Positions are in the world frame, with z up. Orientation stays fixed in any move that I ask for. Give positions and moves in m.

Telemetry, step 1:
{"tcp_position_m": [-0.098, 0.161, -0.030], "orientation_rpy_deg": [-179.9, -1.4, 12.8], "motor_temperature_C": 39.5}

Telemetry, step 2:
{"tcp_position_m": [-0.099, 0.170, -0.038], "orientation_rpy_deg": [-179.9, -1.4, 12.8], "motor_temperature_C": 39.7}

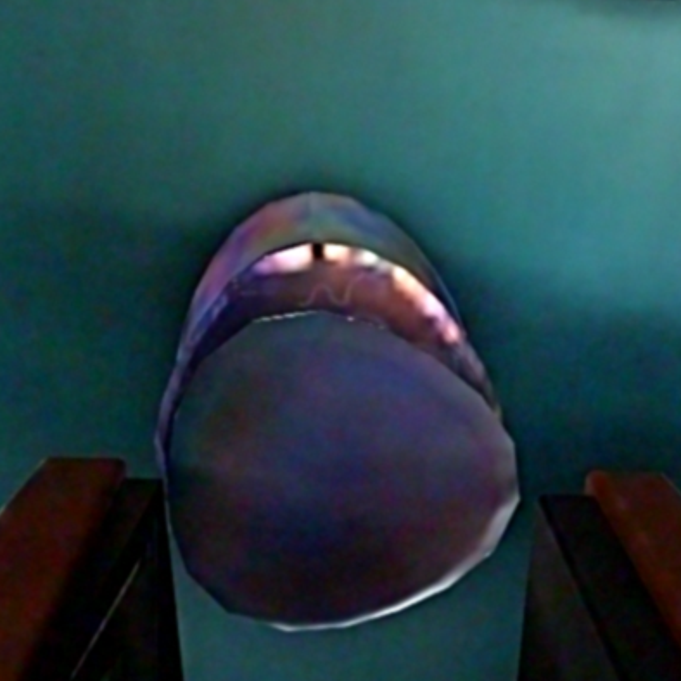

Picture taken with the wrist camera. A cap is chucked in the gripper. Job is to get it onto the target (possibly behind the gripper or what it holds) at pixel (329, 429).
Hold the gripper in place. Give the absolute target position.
[-0.099, 0.170, -0.038]
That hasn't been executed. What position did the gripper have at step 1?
[-0.098, 0.161, -0.030]
